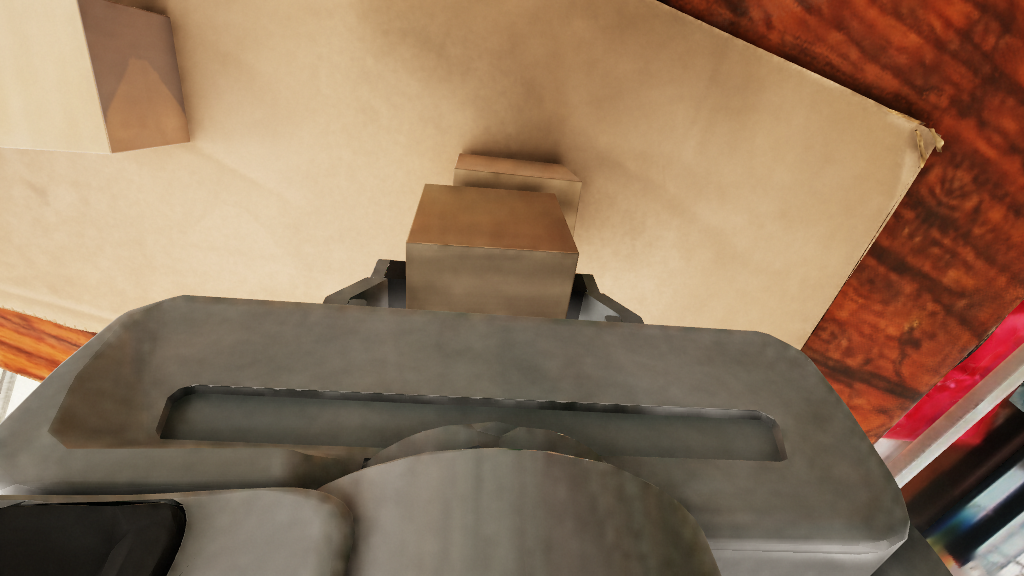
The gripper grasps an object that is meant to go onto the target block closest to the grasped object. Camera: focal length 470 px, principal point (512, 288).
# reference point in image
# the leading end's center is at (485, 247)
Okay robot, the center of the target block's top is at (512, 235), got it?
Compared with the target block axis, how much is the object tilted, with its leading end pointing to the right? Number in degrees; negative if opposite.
+1
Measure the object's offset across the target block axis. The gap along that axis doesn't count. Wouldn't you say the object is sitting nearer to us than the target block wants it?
No
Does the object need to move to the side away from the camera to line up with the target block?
No
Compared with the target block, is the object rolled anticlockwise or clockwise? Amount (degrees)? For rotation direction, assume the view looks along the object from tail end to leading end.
anticlockwise, 1°
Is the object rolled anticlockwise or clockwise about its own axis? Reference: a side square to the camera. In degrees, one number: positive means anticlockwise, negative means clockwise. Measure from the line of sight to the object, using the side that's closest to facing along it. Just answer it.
-6
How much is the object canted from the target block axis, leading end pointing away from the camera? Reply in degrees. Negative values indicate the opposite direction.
-9
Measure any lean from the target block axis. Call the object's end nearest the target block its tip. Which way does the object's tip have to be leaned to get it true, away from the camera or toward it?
Away
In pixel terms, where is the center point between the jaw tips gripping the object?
(486, 279)
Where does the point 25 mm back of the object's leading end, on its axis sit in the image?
(486, 273)
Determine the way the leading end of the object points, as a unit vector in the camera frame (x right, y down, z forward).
[-0.06, -0.51, 0.86]
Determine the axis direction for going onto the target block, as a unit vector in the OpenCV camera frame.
[-0.06, -0.37, 0.93]
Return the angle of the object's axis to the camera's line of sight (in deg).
26°
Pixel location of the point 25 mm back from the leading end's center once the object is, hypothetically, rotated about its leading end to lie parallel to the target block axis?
(486, 264)
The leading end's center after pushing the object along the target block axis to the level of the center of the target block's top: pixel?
(485, 244)
